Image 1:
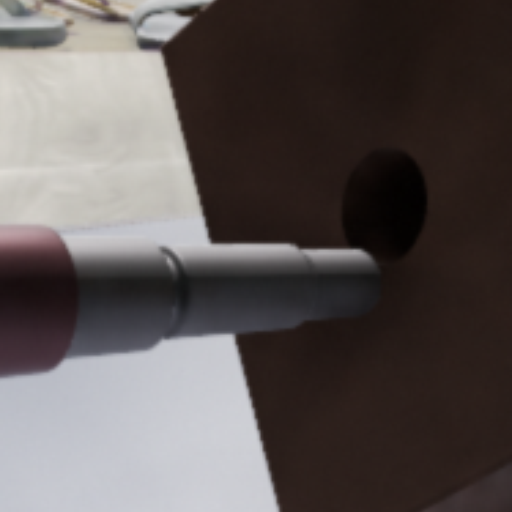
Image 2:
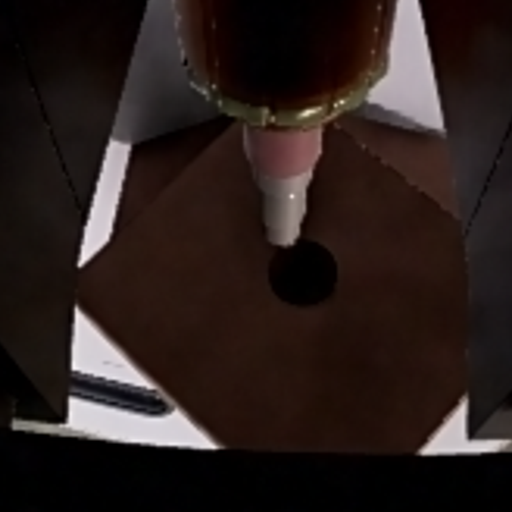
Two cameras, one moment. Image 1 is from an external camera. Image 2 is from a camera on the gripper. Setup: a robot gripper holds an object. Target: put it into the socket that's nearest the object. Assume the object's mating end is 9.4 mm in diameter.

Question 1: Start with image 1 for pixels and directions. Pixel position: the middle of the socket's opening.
(383, 206)
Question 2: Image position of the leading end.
(364, 282)
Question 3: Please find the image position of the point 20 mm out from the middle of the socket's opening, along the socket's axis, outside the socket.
(226, 186)
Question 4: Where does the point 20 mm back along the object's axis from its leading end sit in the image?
(190, 291)
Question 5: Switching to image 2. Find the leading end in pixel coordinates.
(280, 230)
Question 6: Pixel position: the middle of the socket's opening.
(302, 272)
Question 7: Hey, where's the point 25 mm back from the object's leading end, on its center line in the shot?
(282, 170)
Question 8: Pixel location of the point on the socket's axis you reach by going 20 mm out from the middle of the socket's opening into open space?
(303, 239)
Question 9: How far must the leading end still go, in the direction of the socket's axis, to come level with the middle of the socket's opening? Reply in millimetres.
3.2 mm
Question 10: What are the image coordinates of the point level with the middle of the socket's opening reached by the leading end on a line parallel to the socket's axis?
(281, 235)
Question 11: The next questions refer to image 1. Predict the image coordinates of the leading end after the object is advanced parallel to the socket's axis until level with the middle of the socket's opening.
(386, 283)
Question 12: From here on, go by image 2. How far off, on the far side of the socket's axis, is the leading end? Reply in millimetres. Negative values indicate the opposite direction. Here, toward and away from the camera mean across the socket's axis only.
8.4
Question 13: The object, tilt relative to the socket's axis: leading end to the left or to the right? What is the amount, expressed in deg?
Left, 1.4 degrees
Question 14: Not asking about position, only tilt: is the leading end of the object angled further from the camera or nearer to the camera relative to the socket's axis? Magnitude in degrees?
Nearer, 5.8 degrees
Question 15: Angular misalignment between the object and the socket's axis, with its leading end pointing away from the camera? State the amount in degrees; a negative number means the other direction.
-5.8
